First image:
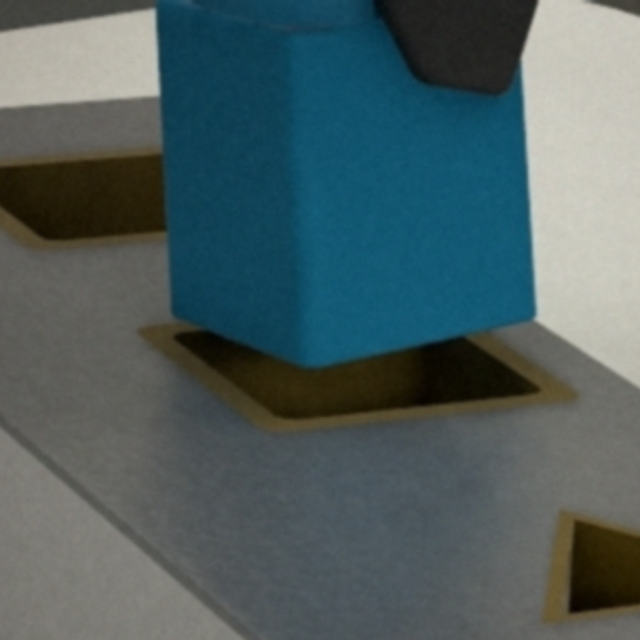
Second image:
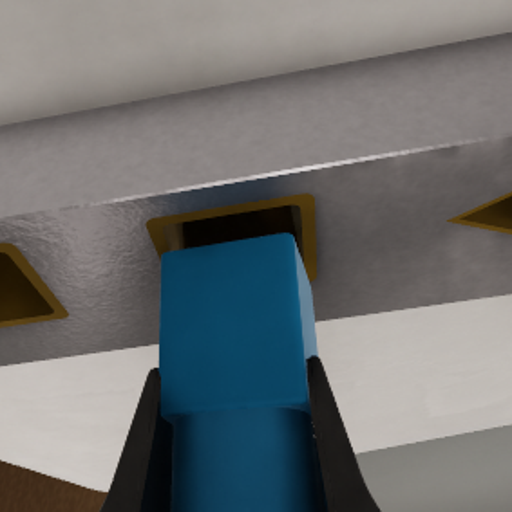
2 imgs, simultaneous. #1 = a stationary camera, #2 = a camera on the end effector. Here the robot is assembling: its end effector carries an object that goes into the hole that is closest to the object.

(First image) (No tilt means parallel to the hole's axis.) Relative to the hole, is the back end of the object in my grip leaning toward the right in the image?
No

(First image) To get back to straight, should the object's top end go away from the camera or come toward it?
Toward

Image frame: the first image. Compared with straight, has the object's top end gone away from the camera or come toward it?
Away
